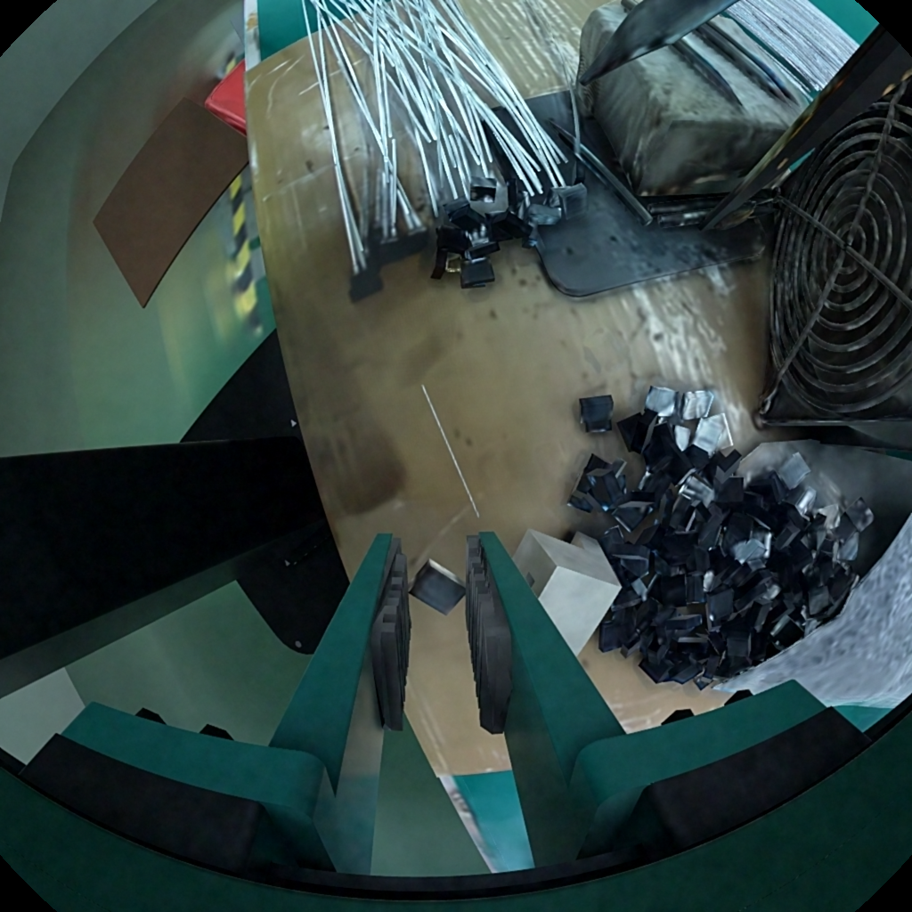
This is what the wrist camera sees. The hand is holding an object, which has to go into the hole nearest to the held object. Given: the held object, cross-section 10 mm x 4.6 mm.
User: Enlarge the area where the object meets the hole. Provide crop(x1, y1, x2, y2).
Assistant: crop(340, 530, 570, 760)
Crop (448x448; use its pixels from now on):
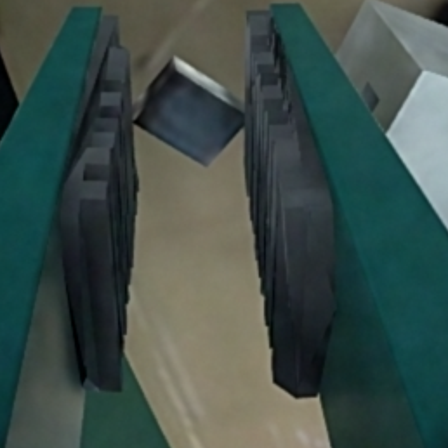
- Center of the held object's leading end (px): (226, 134)
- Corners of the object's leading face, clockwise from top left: (246, 102), (251, 117), (206, 167), (203, 150)
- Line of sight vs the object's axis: 66 degrees
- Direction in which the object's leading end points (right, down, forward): [0.78, 0.59, 0.22]
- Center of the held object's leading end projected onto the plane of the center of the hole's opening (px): (339, 168)

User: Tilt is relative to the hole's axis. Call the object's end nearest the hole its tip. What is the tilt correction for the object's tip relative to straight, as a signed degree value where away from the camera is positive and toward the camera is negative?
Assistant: -5°

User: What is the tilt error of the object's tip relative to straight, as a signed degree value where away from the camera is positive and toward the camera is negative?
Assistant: +5°

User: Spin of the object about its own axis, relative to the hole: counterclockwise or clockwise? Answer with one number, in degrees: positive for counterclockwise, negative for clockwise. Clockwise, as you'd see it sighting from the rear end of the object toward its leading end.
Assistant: +1

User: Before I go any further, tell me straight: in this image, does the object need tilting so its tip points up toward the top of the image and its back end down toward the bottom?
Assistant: Yes

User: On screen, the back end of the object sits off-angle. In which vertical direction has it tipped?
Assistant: Up

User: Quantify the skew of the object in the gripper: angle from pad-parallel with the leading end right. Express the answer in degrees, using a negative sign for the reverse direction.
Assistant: +51
